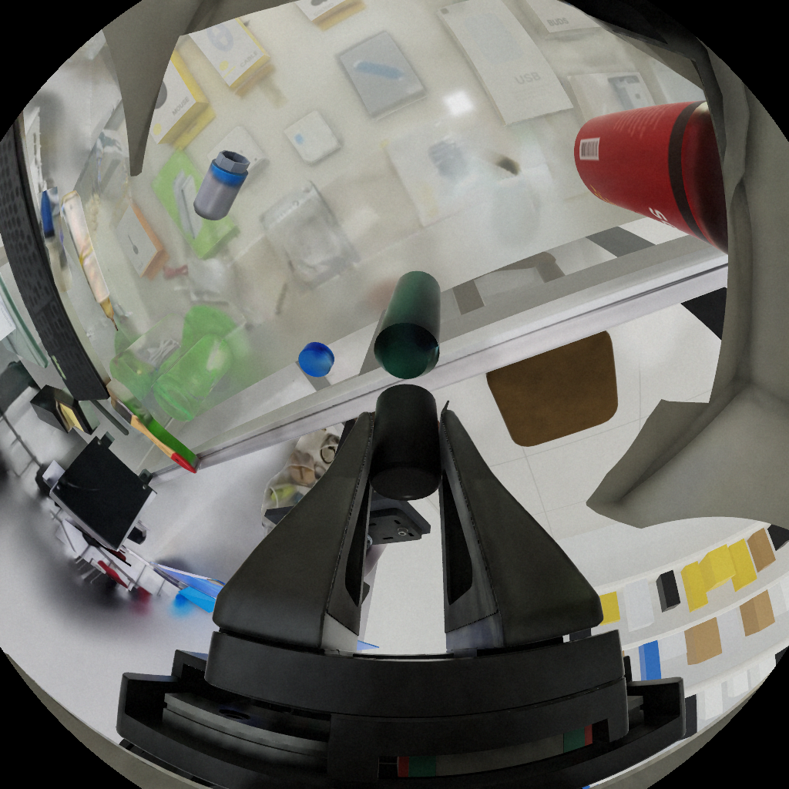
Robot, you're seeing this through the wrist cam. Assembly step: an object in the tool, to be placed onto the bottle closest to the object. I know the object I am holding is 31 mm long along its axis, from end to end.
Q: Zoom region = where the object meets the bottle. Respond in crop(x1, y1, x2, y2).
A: crop(300, 320, 510, 530)
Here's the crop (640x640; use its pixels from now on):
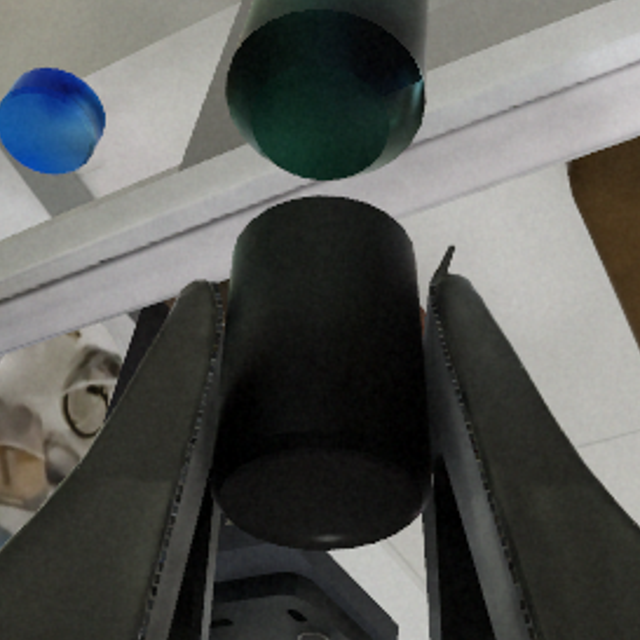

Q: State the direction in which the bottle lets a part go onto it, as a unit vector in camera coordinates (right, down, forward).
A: [0.13, -0.64, 0.76]

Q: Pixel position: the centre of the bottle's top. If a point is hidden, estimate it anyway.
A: x=319, y=125

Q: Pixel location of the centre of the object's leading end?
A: x=324, y=264

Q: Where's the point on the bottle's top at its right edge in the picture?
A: x=393, y=137

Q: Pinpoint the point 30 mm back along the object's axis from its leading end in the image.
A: x=321, y=490

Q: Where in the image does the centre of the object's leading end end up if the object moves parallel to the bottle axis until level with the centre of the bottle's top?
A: x=344, y=129

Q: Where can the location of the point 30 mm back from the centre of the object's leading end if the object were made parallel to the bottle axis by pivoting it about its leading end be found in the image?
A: x=290, y=478

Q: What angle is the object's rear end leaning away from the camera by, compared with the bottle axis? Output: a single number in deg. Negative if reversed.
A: 3

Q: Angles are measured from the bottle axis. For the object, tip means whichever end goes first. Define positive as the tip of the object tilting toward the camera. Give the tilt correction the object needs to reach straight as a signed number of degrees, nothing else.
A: -3

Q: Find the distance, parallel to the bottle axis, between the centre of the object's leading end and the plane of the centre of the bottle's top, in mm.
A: 27.6 mm

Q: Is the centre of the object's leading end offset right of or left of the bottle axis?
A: right

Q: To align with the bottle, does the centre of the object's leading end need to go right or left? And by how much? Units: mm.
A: left, 3.4 mm

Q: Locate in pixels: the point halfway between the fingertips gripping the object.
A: x=324, y=314
